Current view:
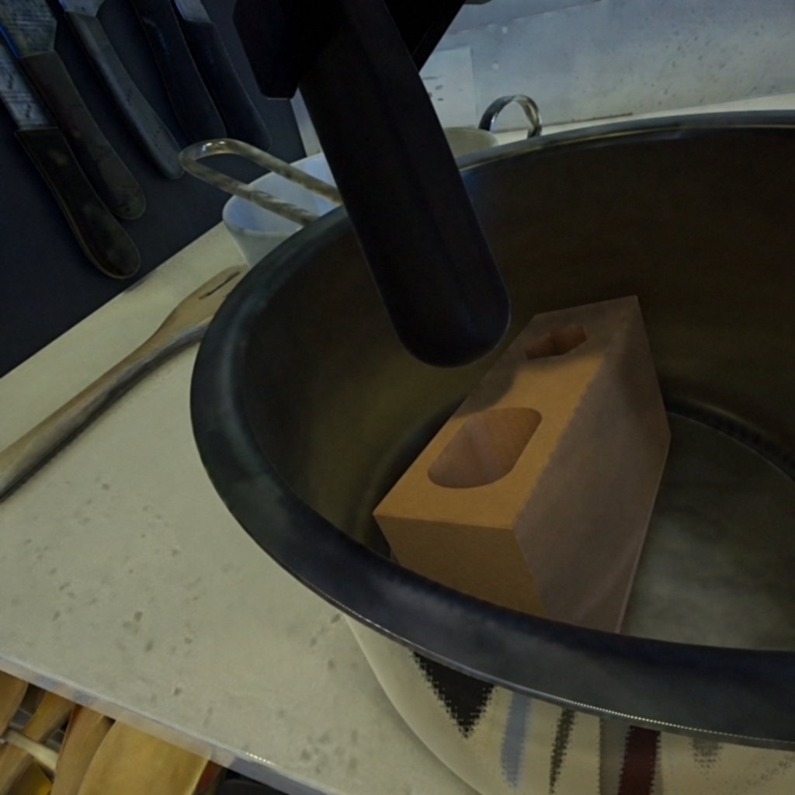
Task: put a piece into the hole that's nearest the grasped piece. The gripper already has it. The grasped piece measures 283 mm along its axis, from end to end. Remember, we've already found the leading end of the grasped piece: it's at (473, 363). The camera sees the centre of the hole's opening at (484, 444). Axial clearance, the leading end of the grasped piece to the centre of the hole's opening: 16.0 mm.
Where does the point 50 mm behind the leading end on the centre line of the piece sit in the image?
(388, 162)
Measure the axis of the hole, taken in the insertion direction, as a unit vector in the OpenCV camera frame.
[0.40, 0.85, 0.36]
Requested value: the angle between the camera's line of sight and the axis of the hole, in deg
60 deg
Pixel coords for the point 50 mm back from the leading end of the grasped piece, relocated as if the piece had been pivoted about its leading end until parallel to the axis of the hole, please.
(385, 139)
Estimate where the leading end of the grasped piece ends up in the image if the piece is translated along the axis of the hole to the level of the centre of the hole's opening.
(495, 420)
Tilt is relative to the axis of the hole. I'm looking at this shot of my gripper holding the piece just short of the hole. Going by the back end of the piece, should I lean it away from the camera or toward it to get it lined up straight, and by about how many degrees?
Toward the camera, 21°
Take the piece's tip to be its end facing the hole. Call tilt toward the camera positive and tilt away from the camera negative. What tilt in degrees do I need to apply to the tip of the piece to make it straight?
-21°
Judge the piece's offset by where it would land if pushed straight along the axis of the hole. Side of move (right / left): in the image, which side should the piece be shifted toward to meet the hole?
Left
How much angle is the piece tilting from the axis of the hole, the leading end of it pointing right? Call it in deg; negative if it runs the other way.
1
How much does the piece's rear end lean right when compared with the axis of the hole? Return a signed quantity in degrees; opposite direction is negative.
-1
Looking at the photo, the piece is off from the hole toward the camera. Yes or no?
No
